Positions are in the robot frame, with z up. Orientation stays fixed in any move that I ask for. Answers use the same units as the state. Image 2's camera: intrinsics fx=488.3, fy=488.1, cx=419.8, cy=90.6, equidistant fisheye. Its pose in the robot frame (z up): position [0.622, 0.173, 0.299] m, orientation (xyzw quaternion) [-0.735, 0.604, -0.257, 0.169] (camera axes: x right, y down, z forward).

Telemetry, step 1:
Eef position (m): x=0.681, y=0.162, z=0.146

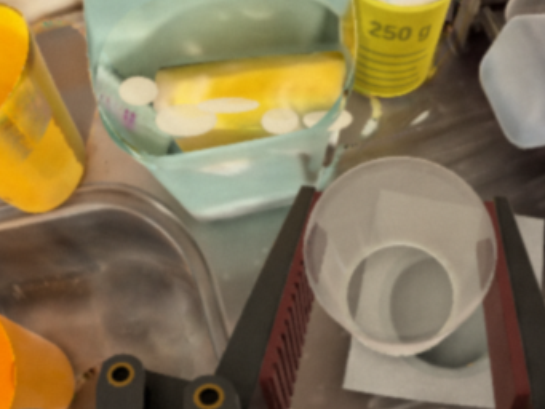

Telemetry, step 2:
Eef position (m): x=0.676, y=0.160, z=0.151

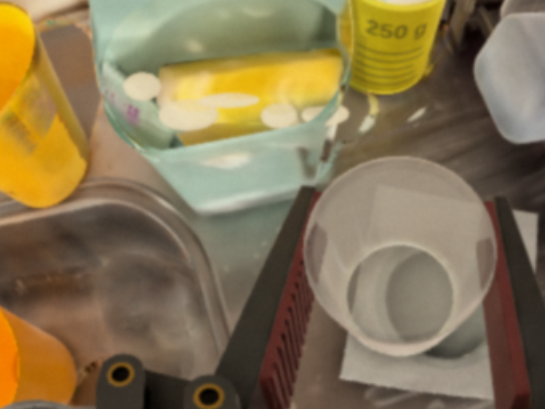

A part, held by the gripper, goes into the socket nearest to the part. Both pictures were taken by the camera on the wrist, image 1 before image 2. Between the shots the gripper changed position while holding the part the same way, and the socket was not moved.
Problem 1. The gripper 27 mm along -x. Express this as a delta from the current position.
x=-0.027, y=0.000, z=0.000

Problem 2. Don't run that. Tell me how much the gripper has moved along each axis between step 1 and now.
x=-0.005, y=-0.002, z=0.005
